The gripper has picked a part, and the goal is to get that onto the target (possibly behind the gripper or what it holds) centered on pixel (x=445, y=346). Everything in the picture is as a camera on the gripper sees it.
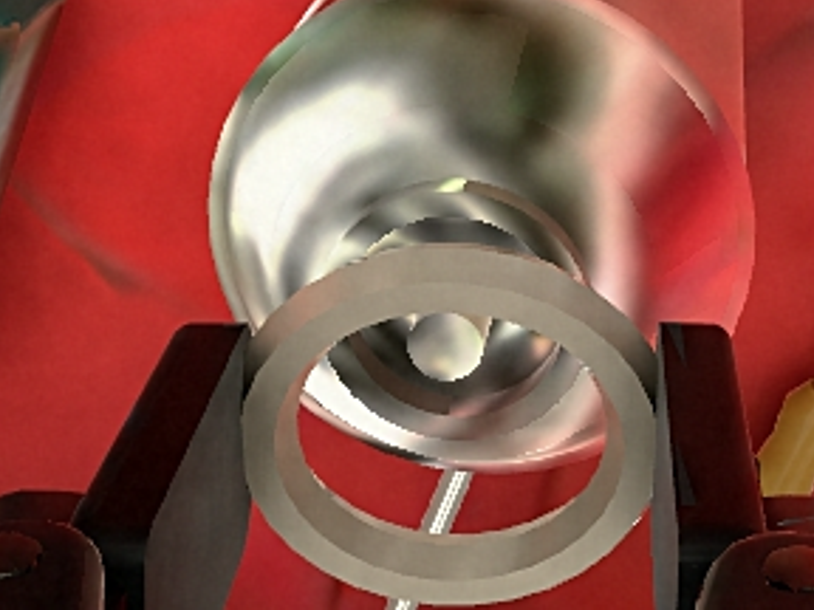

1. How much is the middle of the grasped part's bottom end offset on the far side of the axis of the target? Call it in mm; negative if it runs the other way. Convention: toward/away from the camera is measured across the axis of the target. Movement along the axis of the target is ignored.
-5.5
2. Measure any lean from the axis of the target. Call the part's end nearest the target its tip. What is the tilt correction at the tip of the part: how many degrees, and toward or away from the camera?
9° away from the camera
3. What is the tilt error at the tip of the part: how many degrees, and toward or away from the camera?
9° toward the camera
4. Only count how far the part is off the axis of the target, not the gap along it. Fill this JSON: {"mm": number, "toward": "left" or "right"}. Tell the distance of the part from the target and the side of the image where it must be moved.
{"mm": 2.6, "toward": "left"}
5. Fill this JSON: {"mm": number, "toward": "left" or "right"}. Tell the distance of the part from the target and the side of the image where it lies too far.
{"mm": 2.6, "toward": "right"}
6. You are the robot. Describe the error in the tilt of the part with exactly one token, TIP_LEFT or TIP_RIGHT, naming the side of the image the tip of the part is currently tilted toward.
TIP_LEFT
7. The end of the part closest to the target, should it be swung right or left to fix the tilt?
It should be swung right.
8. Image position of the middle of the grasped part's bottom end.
[454, 407]
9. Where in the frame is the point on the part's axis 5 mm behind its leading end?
[450, 447]
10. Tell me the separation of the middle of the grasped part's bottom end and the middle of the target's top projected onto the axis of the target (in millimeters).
18.0 mm
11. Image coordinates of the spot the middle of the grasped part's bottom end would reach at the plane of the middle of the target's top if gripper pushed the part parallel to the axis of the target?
[481, 308]
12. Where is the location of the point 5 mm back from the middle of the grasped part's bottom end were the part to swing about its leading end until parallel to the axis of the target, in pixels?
[446, 439]
